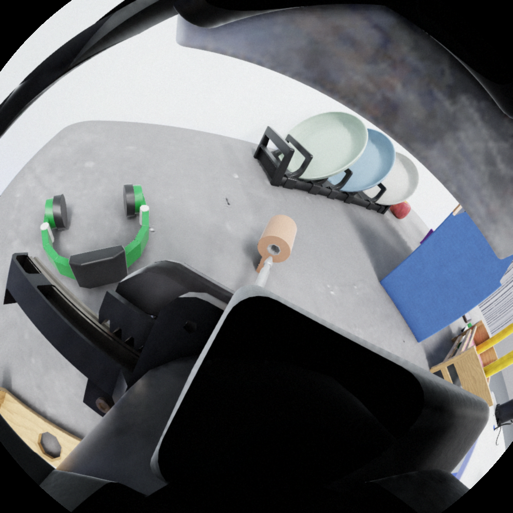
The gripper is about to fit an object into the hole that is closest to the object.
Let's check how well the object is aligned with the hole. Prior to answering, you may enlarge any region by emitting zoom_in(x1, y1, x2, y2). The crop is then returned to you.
zoom_in(230, 230, 330, 330)
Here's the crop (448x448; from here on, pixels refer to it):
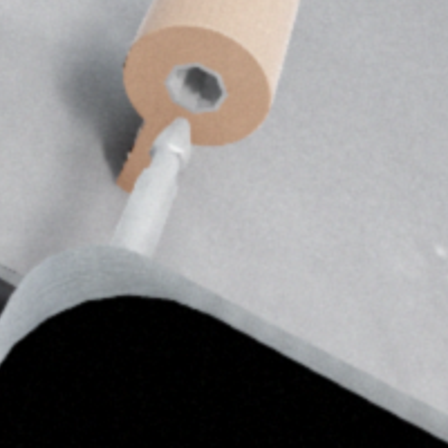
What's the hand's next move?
Move the object 2.5 mm farther from the camera. Then push it straight in.
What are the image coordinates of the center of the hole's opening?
(195,88)
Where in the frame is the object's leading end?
(182,122)
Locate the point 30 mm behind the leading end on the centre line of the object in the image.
(138,231)
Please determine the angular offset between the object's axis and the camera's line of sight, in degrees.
42°
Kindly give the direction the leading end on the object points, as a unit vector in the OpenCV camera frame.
[0.30, -0.62, 0.72]
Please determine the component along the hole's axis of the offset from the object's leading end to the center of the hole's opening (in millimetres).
13.9 mm
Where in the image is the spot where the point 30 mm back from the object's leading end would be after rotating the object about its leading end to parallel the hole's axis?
(140,231)
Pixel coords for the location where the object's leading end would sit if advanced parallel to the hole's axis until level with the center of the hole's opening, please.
(198,79)
